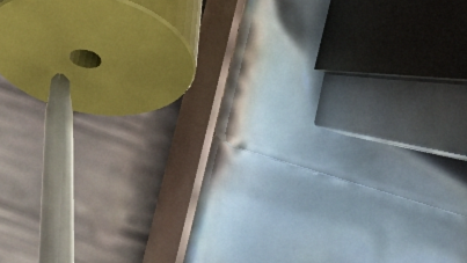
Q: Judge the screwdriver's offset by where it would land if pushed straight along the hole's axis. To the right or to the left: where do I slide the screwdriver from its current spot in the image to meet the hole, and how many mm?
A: To the right, 4.1 mm
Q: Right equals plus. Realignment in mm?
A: 4.1 mm
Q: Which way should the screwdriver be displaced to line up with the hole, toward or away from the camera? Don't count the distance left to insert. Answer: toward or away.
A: toward
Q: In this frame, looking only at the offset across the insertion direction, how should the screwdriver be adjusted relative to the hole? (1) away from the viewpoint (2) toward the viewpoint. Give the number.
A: 2
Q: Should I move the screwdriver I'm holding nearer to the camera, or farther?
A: I should move it nearer.
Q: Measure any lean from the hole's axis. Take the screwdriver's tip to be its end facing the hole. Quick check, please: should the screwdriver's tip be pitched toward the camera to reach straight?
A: Yes
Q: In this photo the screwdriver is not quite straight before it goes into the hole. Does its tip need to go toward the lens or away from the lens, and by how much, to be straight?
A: Toward the lens, 25°
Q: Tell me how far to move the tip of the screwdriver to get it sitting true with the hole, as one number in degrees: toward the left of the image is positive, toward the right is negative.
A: -7°
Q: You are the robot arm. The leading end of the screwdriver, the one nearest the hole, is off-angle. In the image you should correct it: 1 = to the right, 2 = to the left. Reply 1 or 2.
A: 1
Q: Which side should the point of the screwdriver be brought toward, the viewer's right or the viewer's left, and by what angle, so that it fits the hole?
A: The viewer's right, 7°
